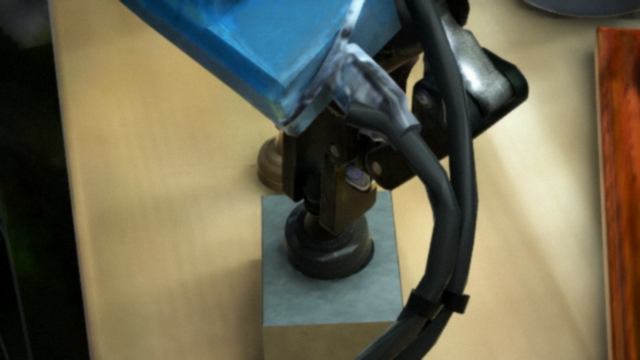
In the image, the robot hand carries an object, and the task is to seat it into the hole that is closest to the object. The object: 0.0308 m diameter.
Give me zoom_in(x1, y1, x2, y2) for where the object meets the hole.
zoom_in(230, 100, 460, 330)
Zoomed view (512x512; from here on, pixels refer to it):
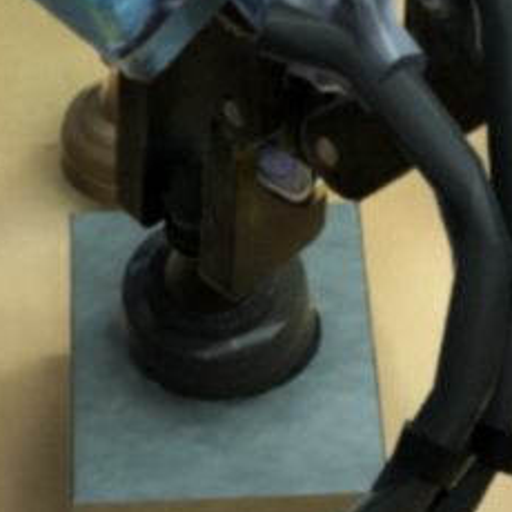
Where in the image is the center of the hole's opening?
(220, 331)
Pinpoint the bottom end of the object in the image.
(218, 319)
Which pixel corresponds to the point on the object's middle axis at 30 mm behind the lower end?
(203, 209)
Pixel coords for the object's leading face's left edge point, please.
(121, 325)
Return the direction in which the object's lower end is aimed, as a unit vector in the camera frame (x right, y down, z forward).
[0.08, 0.59, 0.80]
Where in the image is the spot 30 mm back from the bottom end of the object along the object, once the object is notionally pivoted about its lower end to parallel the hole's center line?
(214, 175)
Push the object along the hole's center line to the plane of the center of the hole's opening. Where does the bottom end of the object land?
(218, 337)
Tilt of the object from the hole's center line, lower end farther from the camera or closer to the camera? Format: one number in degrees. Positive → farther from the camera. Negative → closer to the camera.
13
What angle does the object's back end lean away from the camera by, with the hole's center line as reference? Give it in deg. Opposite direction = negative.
-13
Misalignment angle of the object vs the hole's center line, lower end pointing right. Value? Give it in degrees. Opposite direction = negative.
3
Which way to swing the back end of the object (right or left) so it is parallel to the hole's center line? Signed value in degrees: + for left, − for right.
-3
